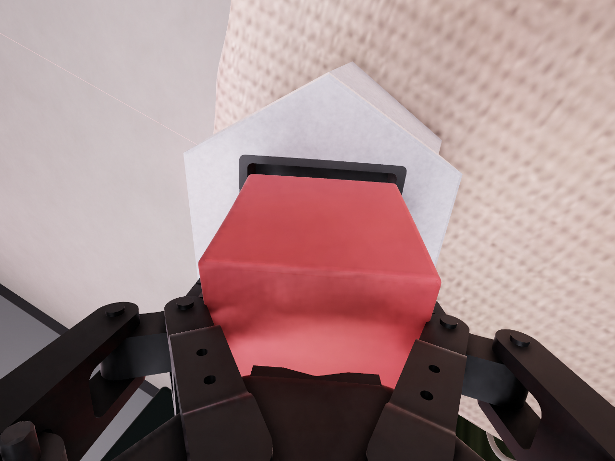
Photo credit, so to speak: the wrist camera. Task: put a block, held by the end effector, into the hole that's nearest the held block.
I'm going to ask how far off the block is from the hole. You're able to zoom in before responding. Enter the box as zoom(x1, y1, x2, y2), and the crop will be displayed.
zoom(140, 81, 520, 461)
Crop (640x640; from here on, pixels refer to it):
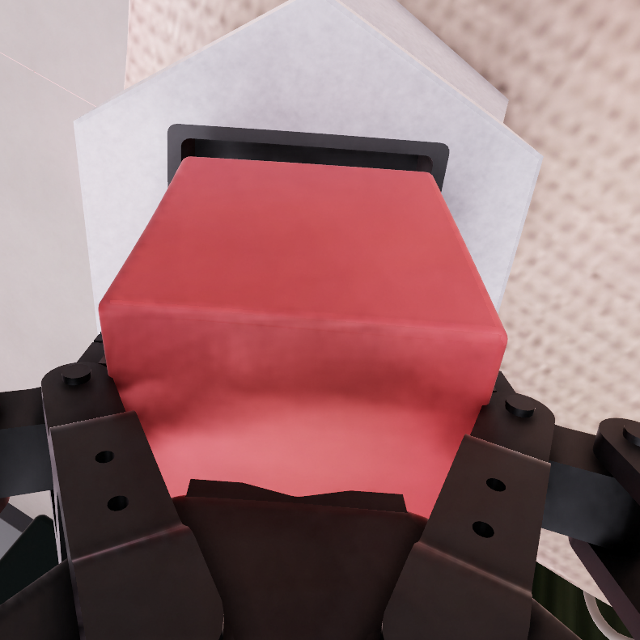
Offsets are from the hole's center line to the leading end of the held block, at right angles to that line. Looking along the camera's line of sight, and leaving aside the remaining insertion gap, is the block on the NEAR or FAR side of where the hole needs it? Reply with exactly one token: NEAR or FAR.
NEAR
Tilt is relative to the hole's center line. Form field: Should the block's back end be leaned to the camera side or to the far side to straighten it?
The back end should be leaned 3° to the camera side.
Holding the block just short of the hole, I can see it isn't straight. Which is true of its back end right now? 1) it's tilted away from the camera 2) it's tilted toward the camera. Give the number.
1
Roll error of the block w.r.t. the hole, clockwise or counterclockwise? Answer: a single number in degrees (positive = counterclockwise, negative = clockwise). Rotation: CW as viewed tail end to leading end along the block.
0
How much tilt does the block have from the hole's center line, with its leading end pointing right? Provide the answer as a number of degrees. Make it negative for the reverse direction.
-1
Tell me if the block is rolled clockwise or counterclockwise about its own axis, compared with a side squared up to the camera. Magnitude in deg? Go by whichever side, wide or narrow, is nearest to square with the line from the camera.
Clockwise, 2°
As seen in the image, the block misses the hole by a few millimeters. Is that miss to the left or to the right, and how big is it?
To the right, 0.7 mm
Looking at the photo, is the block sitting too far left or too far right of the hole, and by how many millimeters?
Too far right, 0.7 mm
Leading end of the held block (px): (297, 268)
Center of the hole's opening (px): (296, 259)
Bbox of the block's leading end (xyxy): [180, 153, 434, 362]
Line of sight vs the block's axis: 33°
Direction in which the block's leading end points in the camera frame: [0.05, -0.51, 0.86]
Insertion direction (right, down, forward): [0.06, -0.46, 0.89]
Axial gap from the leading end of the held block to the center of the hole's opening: 9.5 mm
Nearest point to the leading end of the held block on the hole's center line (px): (295, 273)
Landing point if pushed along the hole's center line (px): (298, 254)
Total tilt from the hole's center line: 4°
